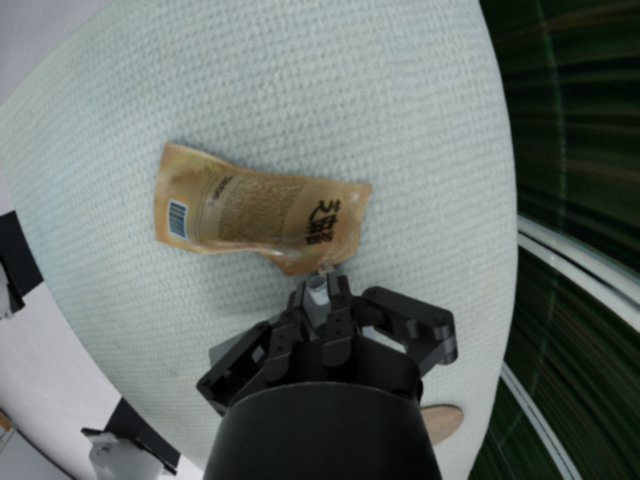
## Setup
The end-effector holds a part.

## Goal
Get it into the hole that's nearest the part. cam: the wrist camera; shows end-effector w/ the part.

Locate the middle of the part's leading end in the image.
(324, 298)
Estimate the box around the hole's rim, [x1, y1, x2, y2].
[314, 322, 335, 337]
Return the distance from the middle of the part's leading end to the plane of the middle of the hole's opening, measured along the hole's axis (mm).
26.9 mm
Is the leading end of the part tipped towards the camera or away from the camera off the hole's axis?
Away
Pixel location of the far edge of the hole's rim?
(322, 323)
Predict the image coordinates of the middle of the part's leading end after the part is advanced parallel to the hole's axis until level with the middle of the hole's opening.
(335, 325)
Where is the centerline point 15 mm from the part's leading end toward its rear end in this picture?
(317, 282)
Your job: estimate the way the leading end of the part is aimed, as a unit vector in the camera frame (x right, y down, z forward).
[0.35, 0.83, 0.44]
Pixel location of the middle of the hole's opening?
(324, 329)
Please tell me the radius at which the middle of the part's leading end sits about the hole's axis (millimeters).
9.2 mm
